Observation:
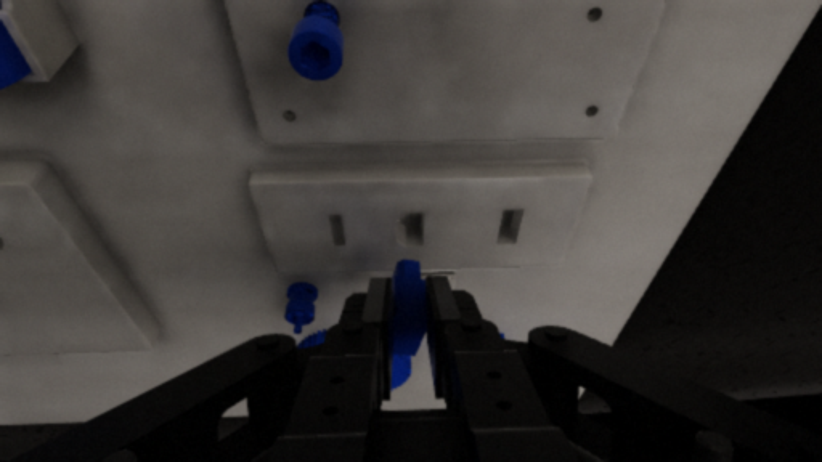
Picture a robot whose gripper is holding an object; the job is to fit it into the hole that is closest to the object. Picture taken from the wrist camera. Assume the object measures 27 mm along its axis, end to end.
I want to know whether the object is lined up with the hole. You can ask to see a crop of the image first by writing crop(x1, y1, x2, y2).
crop(300, 170, 500, 370)
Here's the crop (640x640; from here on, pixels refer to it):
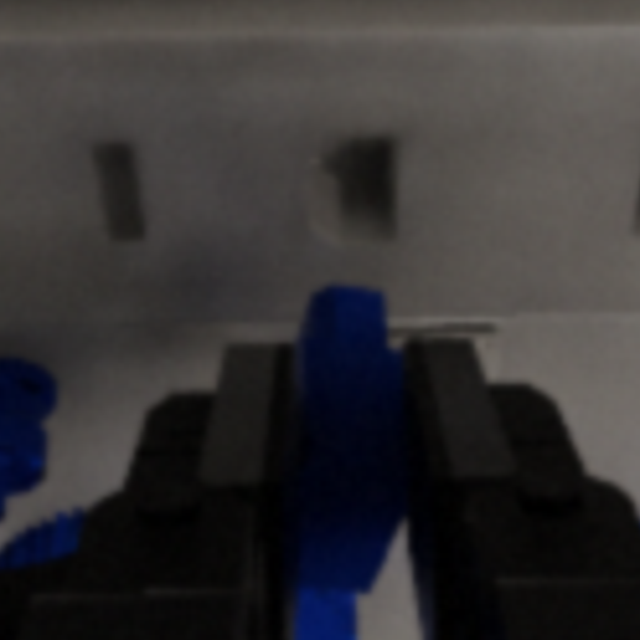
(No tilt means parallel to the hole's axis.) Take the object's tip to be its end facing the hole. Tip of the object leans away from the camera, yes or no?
Yes
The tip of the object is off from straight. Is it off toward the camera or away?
away
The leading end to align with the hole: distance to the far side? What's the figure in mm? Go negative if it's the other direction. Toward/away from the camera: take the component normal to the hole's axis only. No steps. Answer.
-7.4
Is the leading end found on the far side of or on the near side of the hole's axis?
far side
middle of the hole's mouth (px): x=354, y=194
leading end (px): x=332, y=336
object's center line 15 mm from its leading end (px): x=336, y=440
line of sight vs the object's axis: 47.7°
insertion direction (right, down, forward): [-0.04, -0.74, 0.67]
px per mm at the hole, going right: 8.6
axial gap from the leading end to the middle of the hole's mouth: 14.9 mm
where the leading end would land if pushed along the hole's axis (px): x=328, y=237
